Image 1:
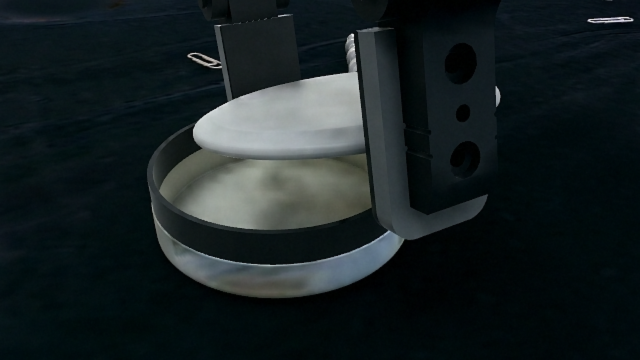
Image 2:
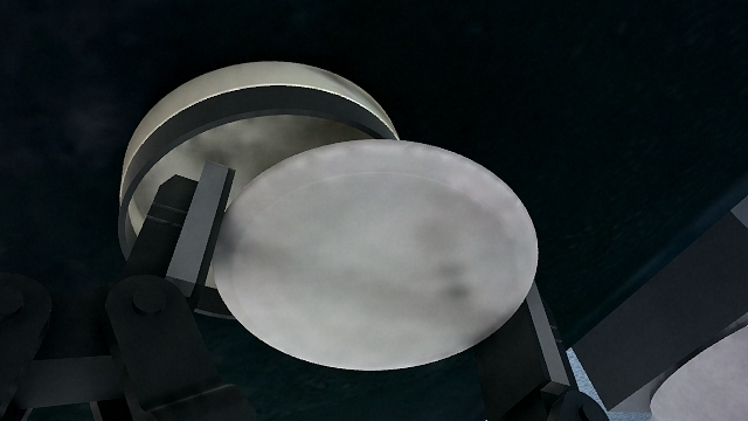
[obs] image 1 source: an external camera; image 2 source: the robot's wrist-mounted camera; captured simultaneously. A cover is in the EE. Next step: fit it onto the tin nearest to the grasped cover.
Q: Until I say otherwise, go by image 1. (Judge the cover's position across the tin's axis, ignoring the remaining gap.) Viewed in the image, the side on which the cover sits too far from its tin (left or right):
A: Right
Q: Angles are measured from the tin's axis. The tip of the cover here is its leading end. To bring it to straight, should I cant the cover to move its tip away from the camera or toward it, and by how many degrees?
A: Tip away from the camera, 12°
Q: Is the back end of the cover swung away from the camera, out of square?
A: Yes
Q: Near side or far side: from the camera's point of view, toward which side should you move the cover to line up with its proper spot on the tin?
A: Far side
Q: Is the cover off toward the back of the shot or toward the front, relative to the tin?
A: Toward the front
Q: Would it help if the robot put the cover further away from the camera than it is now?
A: Yes
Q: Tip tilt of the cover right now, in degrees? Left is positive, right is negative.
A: -7°
